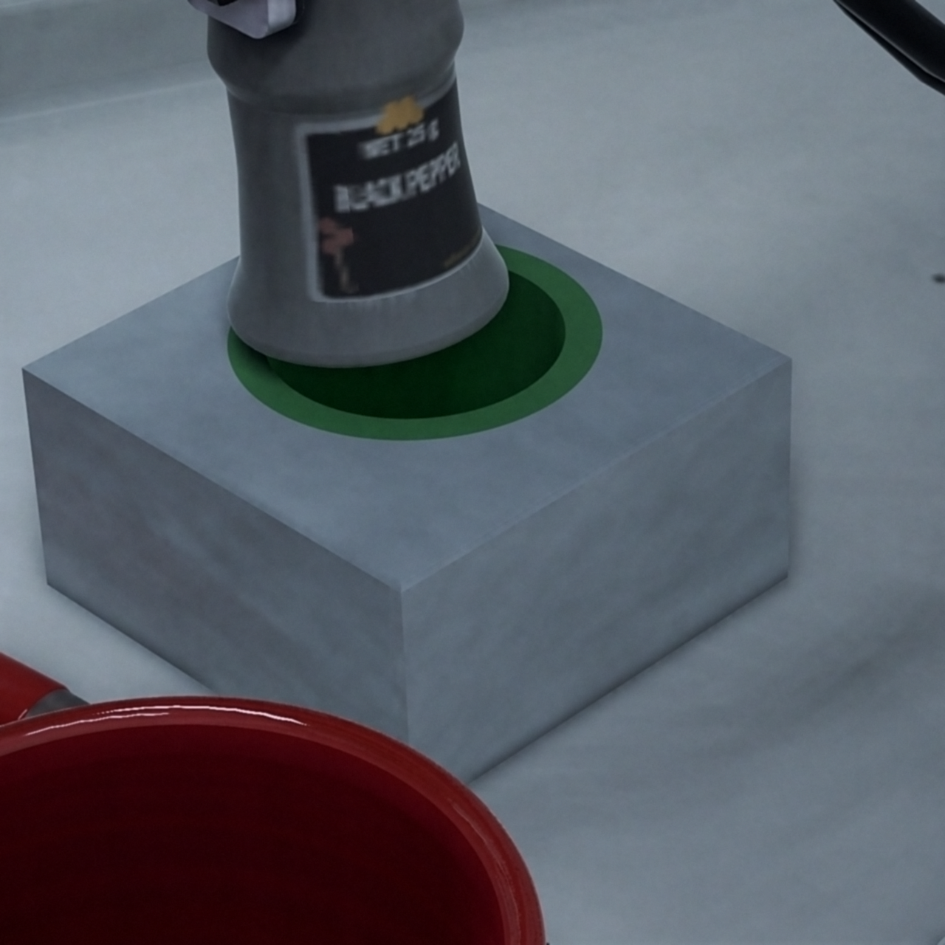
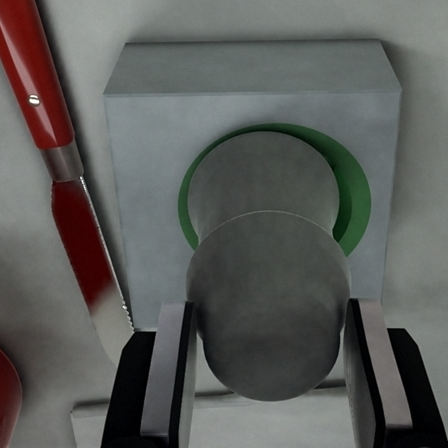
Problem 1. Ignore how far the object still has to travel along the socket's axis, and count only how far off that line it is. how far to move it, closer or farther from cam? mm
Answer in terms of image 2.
farther, 6.7 mm

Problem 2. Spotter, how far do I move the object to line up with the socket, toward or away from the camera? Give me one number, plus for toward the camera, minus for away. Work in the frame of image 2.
-6.7 mm

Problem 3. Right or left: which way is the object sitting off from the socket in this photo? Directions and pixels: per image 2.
left

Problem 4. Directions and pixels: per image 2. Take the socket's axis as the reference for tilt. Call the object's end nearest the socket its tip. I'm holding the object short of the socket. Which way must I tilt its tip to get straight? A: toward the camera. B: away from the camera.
A
